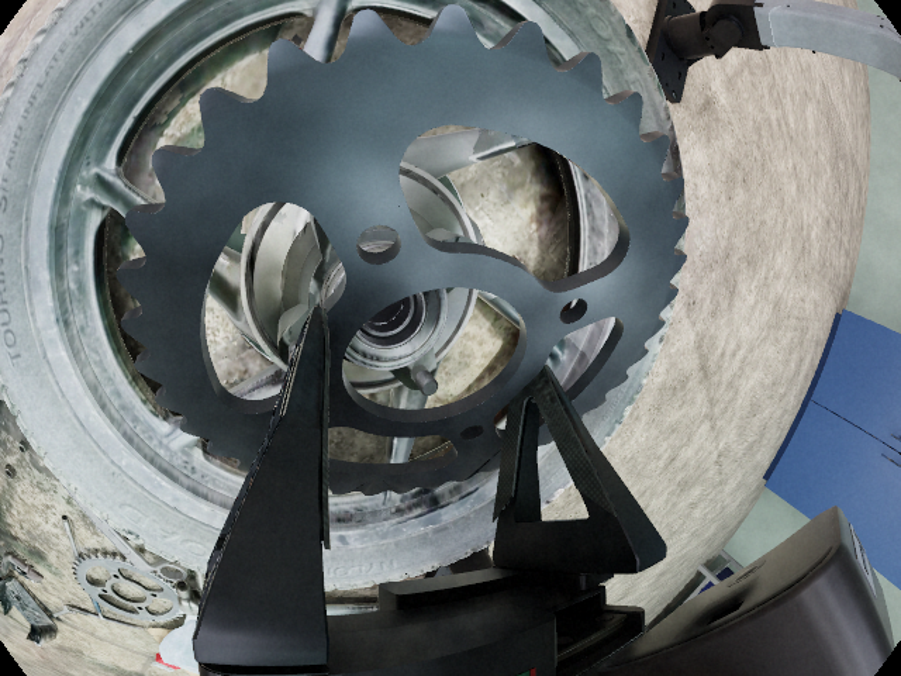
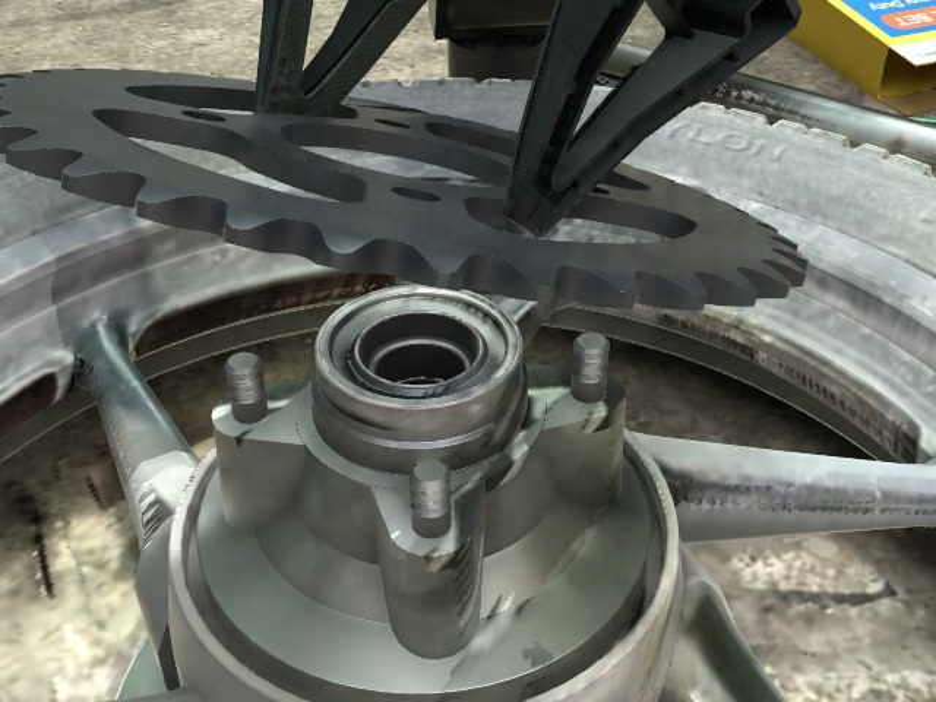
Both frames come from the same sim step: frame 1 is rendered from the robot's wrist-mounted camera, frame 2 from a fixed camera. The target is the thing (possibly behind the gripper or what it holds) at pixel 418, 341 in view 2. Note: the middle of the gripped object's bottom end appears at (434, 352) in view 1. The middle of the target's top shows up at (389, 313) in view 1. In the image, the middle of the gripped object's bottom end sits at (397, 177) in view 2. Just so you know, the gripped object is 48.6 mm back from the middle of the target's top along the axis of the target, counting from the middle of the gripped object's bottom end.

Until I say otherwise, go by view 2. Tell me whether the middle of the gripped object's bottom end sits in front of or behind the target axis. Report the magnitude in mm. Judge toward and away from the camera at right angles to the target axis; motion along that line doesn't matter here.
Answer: 0 mm

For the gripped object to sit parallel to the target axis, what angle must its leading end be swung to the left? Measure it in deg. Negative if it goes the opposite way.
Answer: -13

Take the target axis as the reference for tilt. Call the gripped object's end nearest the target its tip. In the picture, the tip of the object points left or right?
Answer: left

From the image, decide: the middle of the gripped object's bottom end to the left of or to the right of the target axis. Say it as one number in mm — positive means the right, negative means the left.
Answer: -3

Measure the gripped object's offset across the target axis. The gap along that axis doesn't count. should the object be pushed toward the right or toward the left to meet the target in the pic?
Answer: toward the right

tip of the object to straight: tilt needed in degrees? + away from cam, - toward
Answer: +18°

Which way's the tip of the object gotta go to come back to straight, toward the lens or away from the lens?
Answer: Away
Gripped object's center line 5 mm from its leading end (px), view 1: (437, 364)
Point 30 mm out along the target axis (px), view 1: (408, 337)
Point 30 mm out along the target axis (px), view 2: (414, 244)
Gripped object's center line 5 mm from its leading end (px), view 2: (401, 157)
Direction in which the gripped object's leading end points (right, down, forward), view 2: [-0.20, 0.93, 0.31]
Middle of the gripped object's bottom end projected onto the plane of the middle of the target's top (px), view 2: (405, 341)
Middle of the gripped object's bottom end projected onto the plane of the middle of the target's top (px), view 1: (396, 310)
